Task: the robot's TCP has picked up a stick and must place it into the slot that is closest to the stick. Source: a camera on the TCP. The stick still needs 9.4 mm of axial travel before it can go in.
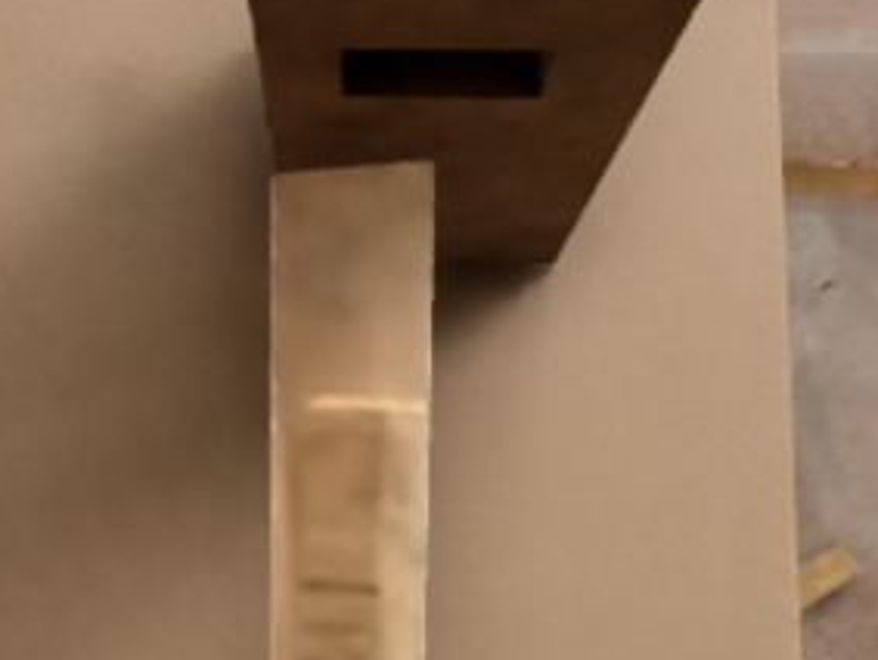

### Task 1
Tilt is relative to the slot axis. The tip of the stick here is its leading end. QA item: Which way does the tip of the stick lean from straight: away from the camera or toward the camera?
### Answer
The tip leans 6.2° toward the camera.

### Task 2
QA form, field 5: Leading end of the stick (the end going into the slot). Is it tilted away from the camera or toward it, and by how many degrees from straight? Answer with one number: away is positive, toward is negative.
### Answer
-6.2°

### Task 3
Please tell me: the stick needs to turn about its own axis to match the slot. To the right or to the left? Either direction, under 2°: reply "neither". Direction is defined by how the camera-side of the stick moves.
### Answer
neither

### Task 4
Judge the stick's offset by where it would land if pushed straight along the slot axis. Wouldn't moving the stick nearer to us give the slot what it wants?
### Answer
Yes

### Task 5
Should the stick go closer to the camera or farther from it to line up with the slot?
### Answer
Closer

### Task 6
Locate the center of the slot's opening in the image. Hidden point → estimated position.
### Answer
x=444, y=74

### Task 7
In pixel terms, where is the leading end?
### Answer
x=355, y=165

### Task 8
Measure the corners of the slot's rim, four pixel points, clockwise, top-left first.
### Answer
x=339, y=48, x=558, y=50, x=541, y=98, x=340, y=96

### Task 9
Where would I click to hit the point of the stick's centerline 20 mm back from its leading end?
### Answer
x=356, y=358

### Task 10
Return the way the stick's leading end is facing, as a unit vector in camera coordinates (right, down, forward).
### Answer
[-0.01, -1.00, 0.10]

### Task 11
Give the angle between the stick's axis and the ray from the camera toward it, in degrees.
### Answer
69.7

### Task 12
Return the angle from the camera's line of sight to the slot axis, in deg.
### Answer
58.7

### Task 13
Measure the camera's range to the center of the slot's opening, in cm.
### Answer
10.8 cm

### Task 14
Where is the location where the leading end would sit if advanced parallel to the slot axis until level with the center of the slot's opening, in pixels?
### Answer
x=356, y=82

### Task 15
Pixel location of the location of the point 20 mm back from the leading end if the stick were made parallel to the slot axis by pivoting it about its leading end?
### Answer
x=354, y=354

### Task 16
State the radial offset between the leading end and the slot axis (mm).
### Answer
9.2
